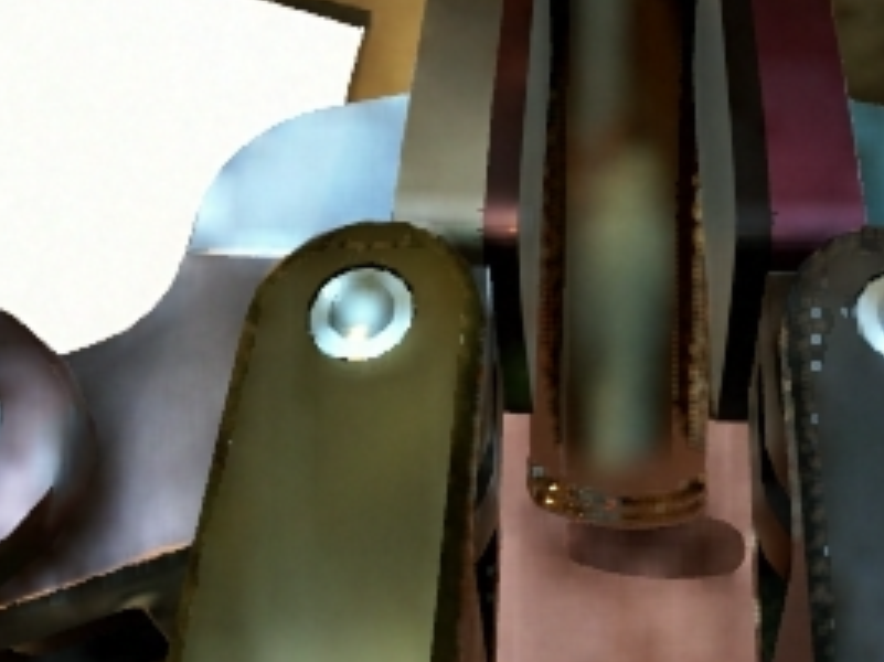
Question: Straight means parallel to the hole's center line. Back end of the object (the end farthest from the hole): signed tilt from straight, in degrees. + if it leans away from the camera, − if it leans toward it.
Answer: -10.7°
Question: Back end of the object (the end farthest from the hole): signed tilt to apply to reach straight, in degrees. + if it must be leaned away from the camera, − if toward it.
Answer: 10.7°
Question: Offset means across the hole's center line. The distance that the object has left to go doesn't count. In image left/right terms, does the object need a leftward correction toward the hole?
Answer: No
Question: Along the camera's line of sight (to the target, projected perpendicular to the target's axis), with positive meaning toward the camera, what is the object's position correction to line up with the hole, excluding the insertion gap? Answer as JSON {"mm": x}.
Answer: {"mm": -2}
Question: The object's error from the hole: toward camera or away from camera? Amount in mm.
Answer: Toward camera, 2 mm.
